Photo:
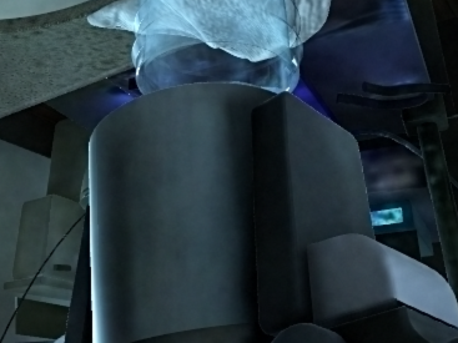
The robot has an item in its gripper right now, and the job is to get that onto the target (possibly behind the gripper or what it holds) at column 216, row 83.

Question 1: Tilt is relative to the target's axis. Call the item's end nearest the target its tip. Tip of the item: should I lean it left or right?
Right.
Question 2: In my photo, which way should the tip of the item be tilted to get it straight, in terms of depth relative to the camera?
Toward the camera
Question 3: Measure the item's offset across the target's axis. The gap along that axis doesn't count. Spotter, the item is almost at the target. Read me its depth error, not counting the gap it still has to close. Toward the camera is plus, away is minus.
+1.6 mm
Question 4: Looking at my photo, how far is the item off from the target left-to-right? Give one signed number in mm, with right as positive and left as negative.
-3.5 mm
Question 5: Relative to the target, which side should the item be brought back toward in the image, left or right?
Right
